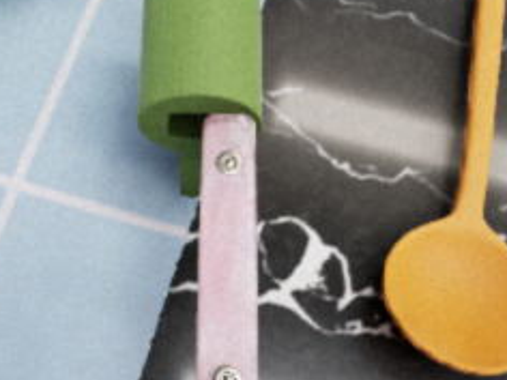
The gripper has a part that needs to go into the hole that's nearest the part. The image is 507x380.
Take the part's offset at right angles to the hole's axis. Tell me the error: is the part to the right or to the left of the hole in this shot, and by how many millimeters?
To the right, 6.4 millimeters
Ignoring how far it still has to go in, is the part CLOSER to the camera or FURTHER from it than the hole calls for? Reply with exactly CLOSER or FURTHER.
CLOSER
